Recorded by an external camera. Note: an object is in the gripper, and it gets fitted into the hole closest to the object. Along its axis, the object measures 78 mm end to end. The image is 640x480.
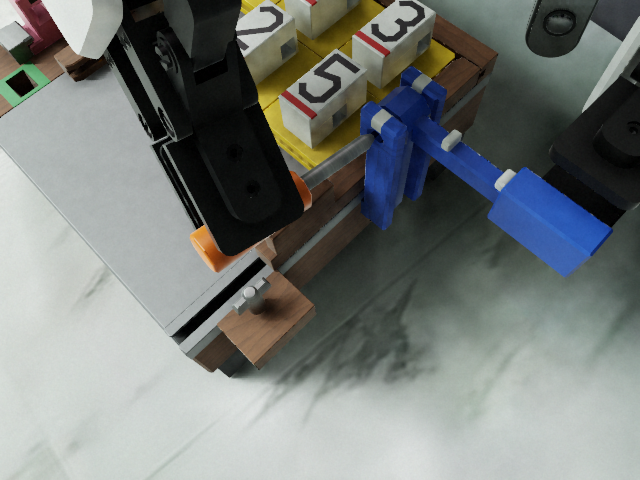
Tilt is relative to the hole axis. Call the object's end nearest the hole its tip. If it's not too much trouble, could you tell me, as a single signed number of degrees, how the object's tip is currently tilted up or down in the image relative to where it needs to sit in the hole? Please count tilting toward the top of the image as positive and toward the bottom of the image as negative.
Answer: -6.2°
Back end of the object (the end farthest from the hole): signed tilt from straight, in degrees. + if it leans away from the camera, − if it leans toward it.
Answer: -2.0°
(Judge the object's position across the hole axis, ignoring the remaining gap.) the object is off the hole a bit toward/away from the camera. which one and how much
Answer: toward, 3.0 mm
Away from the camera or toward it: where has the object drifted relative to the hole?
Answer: Toward it
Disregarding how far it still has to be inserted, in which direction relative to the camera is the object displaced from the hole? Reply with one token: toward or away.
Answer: toward
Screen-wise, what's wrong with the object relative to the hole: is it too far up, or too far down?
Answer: It's too far up on the screen.
